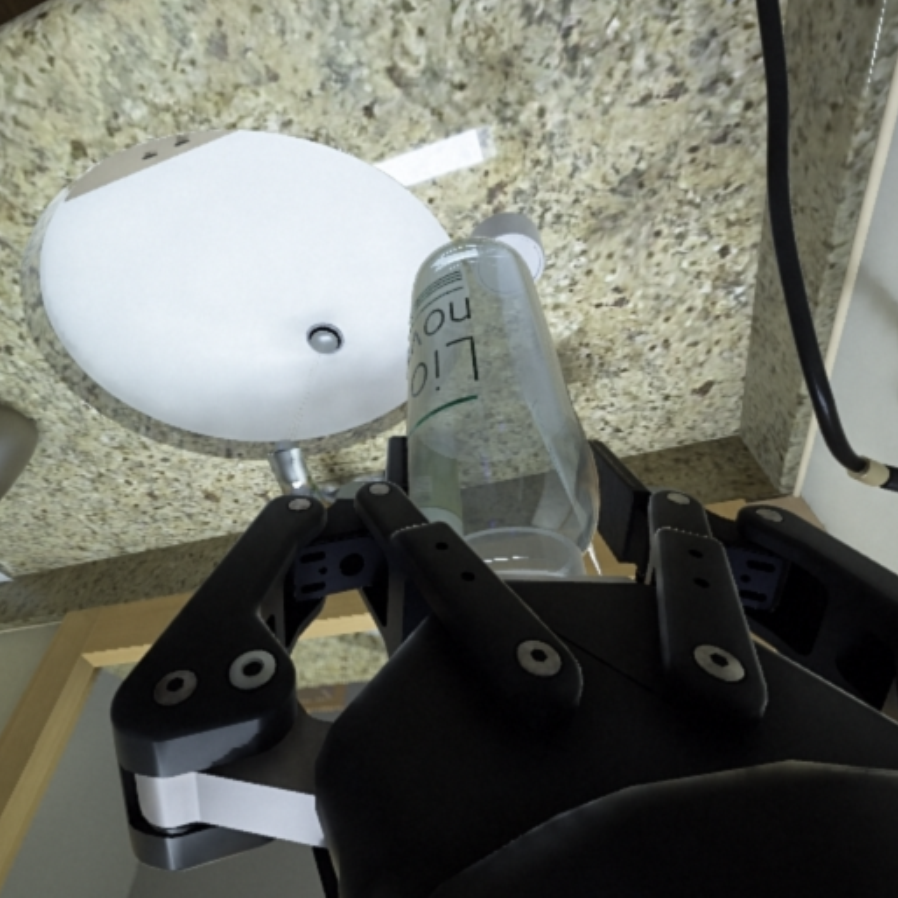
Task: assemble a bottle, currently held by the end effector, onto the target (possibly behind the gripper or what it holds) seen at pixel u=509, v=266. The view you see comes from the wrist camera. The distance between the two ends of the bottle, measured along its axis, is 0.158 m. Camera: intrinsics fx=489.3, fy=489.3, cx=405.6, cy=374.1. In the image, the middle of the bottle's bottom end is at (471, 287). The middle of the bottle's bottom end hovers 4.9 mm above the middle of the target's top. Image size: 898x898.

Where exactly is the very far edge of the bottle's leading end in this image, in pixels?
(482, 329)

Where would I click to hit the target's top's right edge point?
(545, 257)

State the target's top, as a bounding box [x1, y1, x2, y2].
[473, 232, 545, 297]

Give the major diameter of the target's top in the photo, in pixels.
73 px

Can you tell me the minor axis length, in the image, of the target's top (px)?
61 px

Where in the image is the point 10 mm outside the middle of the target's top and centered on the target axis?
(512, 276)

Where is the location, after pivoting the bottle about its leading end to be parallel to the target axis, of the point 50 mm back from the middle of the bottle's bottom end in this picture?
(481, 350)

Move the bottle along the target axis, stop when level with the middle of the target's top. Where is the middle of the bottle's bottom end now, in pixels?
(470, 281)

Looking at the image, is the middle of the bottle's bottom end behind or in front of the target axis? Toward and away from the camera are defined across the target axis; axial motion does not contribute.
Behind

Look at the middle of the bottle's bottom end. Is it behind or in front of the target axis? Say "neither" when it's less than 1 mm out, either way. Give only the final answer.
Behind

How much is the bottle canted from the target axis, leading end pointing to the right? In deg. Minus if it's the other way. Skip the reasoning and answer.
1

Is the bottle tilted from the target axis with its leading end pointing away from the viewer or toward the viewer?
Toward

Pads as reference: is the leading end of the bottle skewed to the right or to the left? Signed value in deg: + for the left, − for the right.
0

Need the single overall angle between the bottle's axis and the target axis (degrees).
5°
